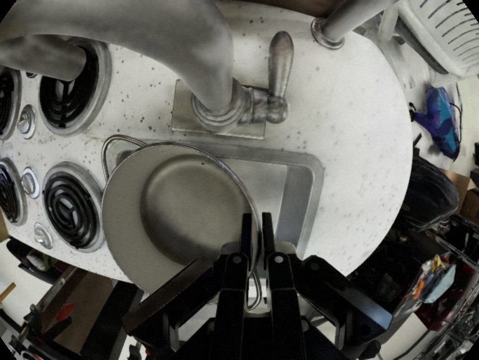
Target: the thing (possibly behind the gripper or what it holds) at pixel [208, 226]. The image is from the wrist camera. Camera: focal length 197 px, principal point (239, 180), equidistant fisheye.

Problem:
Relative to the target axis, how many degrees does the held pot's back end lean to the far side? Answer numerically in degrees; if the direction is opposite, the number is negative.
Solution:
-7

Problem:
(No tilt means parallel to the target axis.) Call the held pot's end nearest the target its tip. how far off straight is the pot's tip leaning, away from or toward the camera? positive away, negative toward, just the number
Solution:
+7°

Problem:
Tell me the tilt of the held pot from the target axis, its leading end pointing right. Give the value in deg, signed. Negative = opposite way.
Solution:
11

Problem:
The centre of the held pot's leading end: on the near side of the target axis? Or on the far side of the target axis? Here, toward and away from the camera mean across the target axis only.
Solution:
Near side

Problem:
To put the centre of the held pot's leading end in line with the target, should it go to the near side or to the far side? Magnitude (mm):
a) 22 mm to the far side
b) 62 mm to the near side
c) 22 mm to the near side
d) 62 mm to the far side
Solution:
a
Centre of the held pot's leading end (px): (193, 213)
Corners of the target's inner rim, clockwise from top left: (115, 149), (316, 167), (287, 278), (128, 264)
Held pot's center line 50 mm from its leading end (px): (173, 230)
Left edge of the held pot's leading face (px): (148, 197)
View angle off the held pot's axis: 24 deg
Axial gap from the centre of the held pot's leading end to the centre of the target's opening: 24 mm
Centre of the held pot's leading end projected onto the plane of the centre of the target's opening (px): (196, 204)
